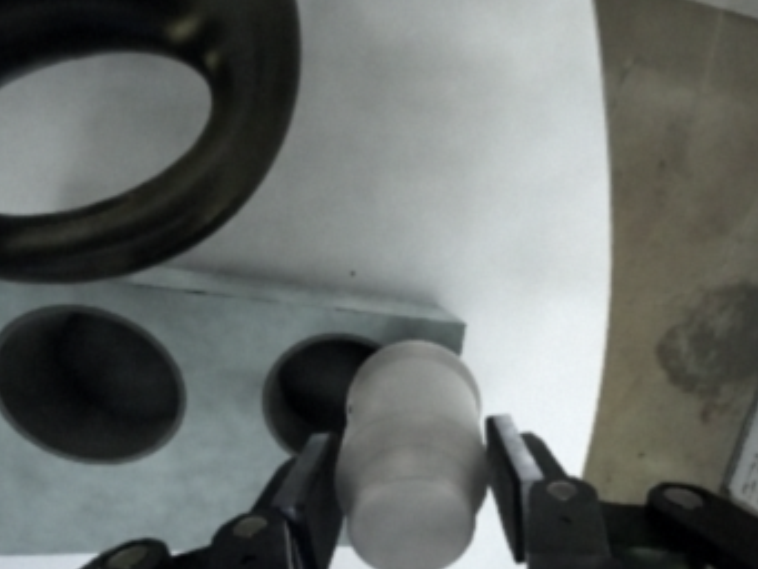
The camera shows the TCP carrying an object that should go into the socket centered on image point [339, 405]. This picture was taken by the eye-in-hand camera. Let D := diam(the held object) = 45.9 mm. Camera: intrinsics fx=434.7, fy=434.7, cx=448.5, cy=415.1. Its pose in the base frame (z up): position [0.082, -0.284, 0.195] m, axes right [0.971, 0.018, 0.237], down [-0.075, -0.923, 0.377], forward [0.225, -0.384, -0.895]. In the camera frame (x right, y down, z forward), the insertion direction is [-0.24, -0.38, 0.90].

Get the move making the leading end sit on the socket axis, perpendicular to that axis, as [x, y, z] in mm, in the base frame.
[-25.5, -0.6, 0.0]
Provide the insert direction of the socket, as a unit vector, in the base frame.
[0.00, 0.00, -1.00]
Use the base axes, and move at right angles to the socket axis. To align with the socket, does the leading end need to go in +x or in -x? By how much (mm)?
-x, 26 mm
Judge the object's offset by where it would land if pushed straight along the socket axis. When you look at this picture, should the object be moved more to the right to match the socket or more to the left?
left
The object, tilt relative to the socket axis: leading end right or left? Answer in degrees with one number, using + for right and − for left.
9
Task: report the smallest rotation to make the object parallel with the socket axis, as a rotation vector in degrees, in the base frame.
[0, 9, 0]
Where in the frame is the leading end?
[414, 404]
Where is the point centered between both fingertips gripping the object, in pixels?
[414, 449]
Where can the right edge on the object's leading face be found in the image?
[479, 392]
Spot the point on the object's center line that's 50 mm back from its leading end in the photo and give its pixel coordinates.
[416, 478]
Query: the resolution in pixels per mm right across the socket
2.9
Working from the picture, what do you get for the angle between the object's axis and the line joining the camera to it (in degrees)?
21°
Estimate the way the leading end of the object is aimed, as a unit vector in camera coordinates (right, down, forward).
[-0.08, -0.39, 0.92]
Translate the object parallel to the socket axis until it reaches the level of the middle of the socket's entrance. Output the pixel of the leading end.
[412, 399]
